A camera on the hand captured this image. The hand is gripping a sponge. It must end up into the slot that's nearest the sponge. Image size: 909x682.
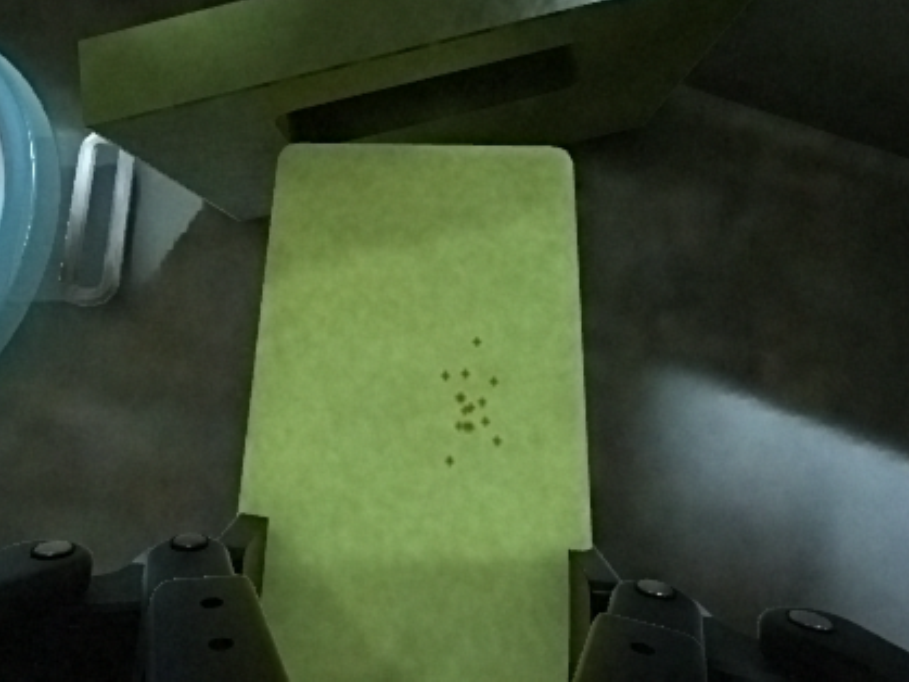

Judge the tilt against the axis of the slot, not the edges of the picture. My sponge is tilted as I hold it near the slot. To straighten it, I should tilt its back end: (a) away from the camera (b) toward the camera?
a

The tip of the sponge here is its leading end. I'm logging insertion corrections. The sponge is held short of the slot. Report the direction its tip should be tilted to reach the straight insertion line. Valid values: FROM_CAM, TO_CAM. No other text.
TO_CAM

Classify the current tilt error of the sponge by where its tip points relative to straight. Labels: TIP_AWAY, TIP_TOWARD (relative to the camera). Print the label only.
TIP_AWAY

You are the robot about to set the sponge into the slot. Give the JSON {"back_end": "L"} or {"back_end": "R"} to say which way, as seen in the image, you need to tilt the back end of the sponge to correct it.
{"back_end": "R"}

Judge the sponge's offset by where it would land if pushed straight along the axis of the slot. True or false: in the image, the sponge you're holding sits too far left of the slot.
True

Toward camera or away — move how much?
11.2 mm toward the camera.
